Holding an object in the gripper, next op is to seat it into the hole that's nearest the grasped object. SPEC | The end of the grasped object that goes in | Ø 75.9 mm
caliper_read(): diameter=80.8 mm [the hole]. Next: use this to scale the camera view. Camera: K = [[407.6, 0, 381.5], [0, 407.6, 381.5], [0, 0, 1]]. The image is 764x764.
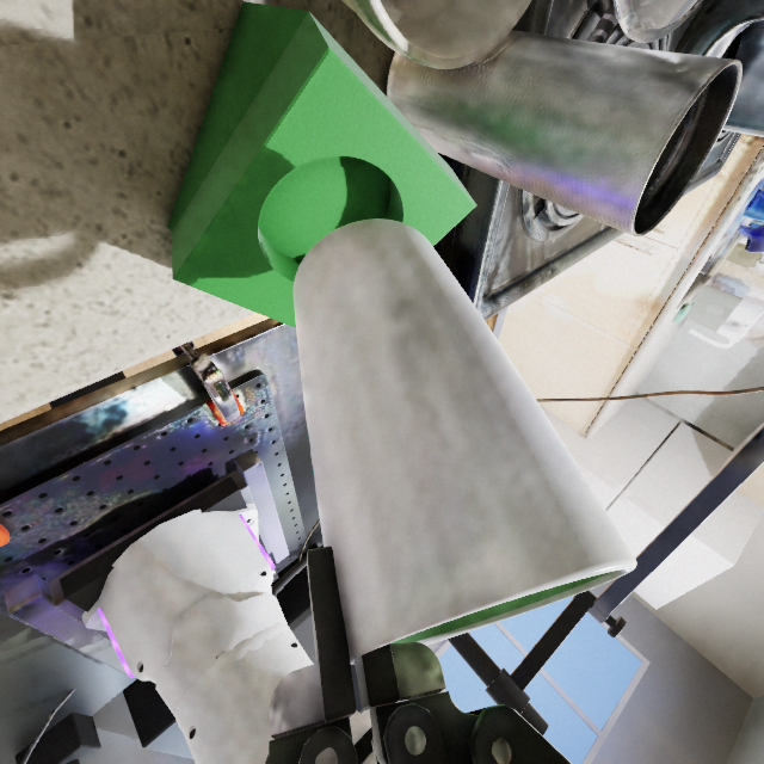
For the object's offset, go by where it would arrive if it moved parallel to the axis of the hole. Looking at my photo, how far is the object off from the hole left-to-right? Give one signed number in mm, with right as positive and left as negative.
+6 mm

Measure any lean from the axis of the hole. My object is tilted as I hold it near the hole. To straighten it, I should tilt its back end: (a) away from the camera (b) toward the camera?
a

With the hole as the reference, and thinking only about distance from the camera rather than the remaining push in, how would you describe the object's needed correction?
Closer to the camera
